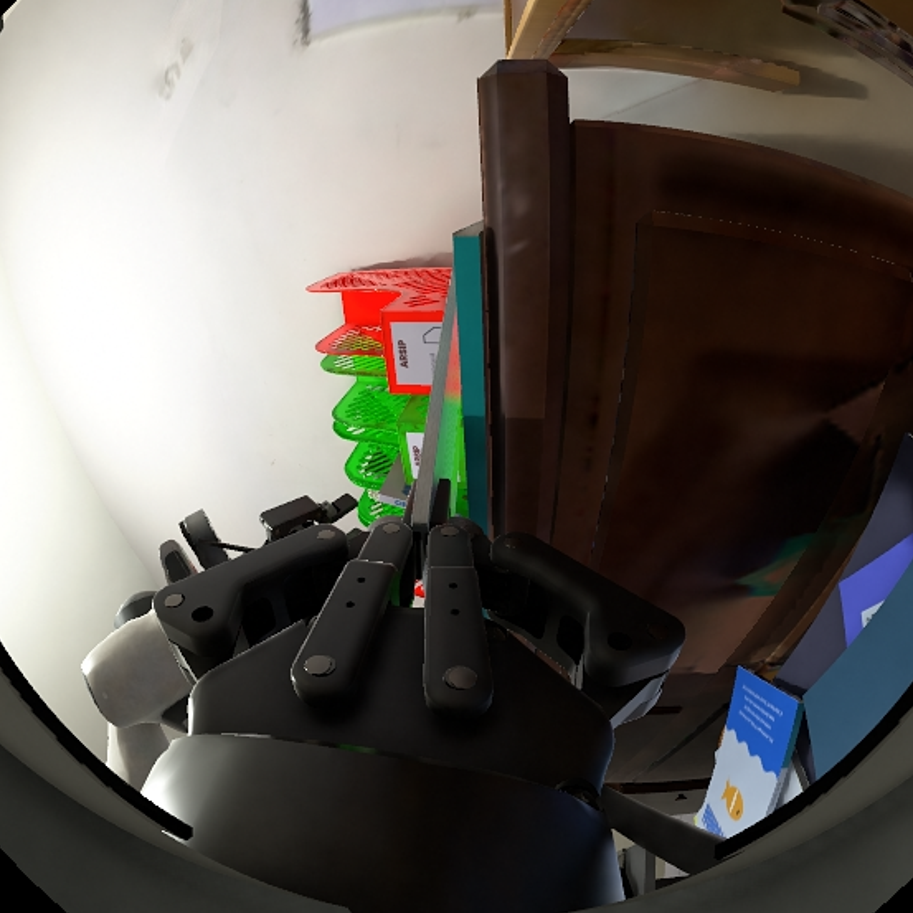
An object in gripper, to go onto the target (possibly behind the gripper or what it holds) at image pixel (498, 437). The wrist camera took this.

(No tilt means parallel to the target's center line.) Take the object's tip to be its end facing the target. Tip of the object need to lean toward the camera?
Yes
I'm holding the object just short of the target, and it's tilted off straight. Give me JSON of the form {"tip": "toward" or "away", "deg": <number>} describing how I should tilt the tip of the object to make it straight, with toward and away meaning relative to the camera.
{"tip": "toward", "deg": 10}
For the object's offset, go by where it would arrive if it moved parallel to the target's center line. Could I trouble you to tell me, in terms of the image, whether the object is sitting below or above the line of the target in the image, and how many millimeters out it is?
Below, 27.5 mm
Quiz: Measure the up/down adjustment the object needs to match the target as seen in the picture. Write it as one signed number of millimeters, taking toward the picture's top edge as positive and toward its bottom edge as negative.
+27.5 mm
